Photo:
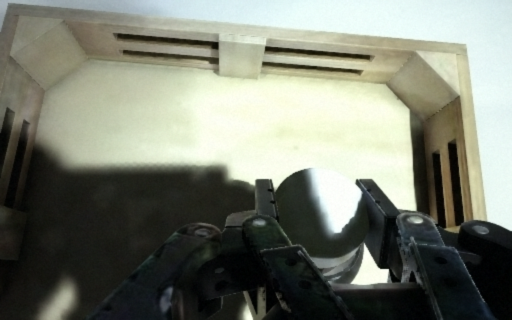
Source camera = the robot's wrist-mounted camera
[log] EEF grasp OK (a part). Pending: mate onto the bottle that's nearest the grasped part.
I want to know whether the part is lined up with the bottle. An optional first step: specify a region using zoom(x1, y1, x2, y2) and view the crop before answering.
zoom(190, 100, 410, 320)
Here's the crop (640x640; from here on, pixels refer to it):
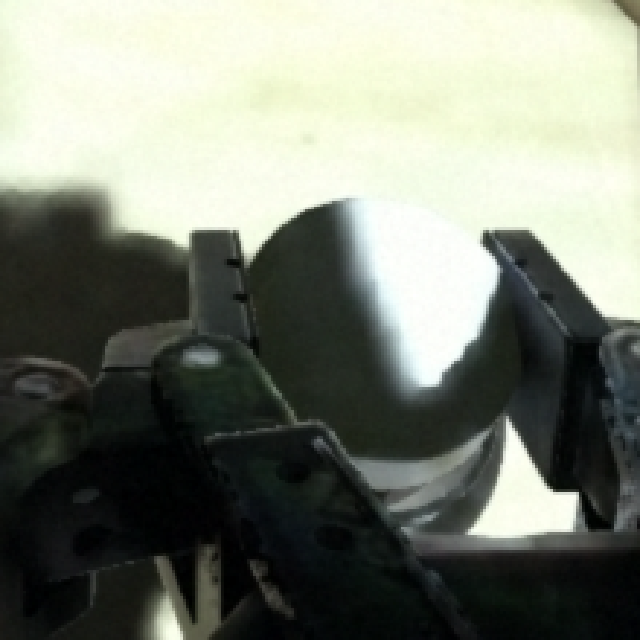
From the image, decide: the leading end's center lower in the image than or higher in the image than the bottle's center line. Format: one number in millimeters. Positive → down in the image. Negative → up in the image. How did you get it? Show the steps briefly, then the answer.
Leading end at (367, 351), bottle at (387, 403)
Gap along the axis ≈ 8.4 mm
Pushed straight on, it lands at (355, 358)
Its miss has a component of 45.1 px up in the image
Scale that way ≈ 6.67 px/mm
Offset = 45.1 / 6.67 = 6.8 mm
So: -6.8
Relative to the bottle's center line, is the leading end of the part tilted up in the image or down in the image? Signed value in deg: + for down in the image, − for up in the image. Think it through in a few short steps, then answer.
Leading end at (367, 351)
10 mm back along its center line: (379, 324)
If it were straight, that would be at (384, 342)
The difference has a component of 19.3 px up in the image
At about 7.29 px/mm, that's 19.3 / 7.29 = 2.6 mm
Its rear end leans asin(2.6 / 10) = 15° that way, so its leading end points down in the image
So: 15
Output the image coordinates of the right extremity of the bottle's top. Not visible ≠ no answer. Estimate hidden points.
(500, 404)
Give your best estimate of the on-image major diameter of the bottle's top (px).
238
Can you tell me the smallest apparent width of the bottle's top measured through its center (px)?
222
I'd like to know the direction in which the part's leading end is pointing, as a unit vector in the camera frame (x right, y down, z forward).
[-0.02, 0.52, 0.86]
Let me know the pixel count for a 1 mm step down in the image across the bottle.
6.7
